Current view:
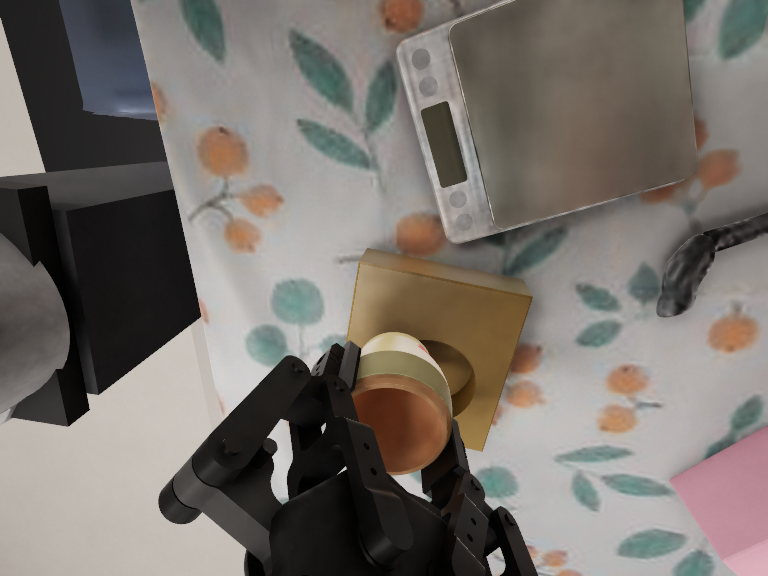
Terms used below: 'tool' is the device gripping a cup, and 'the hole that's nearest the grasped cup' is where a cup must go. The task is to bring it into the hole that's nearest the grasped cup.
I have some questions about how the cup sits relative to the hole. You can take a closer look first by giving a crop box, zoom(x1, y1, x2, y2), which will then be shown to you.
zoom(210, 210, 500, 500)
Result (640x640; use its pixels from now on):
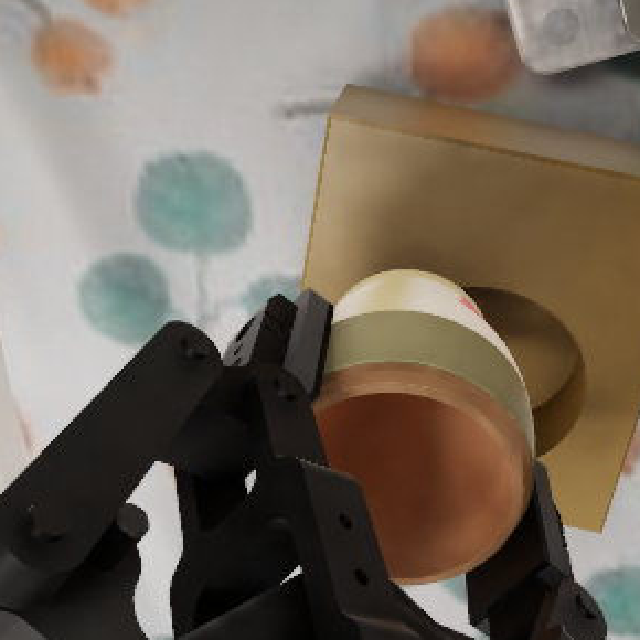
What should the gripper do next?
Tilt the cup's back end 3.3° left and 2.5° toward the camera, pivoting on its leading end. Move the cup 20 mm right and 13 mm away from the camera. Then guide it straight in.
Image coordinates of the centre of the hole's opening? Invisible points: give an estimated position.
(479, 382)
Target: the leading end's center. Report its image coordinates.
(407, 337)
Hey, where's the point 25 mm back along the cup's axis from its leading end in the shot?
(402, 397)
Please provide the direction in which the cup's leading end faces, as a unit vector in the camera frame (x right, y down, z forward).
[0.07, -0.38, 0.92]
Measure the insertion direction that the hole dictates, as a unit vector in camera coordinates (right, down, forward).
[0.12, -0.34, 0.93]
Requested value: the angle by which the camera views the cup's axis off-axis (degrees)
32.8°
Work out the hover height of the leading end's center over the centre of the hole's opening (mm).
5 mm
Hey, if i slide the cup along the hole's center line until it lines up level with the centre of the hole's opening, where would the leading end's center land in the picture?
(409, 327)
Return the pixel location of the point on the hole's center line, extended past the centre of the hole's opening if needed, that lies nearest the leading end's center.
(478, 393)
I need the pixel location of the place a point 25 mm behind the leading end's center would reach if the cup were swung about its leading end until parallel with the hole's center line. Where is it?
(397, 392)
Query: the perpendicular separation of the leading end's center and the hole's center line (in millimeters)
24 mm
